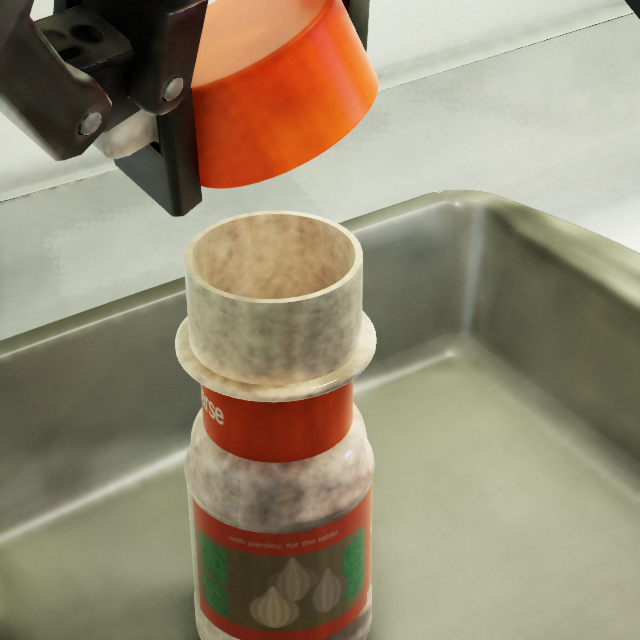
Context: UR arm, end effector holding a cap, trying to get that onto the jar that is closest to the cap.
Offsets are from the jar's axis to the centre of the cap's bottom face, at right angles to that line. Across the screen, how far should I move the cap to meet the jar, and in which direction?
2 mm to the left
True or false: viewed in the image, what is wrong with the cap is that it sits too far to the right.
True
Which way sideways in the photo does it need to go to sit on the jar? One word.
left
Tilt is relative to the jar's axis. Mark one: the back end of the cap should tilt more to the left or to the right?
right
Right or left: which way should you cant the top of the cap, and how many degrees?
Right, 24 degrees
